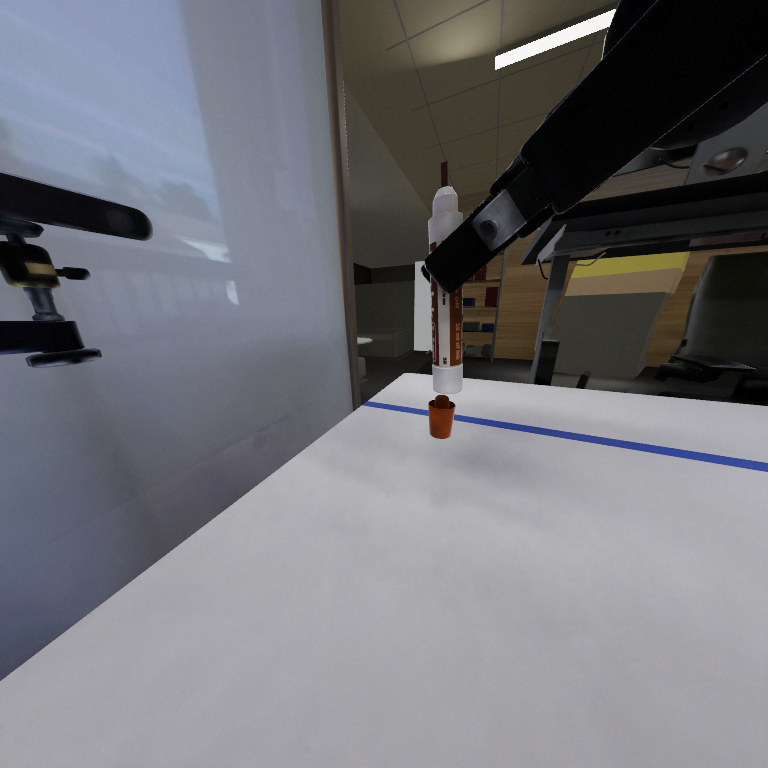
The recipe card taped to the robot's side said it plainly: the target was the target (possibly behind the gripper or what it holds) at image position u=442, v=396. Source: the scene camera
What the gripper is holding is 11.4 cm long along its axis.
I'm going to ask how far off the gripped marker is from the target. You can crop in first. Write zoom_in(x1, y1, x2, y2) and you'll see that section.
zoom_in(410, 310, 510, 410)
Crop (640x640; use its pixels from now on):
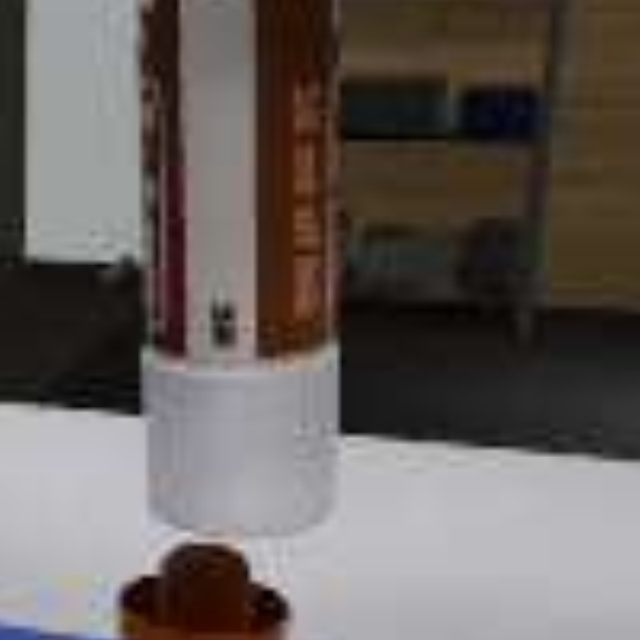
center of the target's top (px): (206, 553)
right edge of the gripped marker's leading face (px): (337, 507)
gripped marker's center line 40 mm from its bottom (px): (235, 90)
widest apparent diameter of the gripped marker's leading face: 189 px
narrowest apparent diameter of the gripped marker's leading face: 62 px
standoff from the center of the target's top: 8 mm
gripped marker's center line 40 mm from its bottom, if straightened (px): (269, 88)
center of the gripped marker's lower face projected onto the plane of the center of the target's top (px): (235, 581)
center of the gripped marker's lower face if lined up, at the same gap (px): (210, 482)
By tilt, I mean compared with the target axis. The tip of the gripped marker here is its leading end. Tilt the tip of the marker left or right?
Left
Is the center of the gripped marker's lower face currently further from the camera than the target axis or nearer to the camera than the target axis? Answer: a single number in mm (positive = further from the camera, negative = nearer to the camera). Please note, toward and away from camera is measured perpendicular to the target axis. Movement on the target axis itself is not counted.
-7
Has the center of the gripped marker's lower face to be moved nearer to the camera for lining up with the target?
no
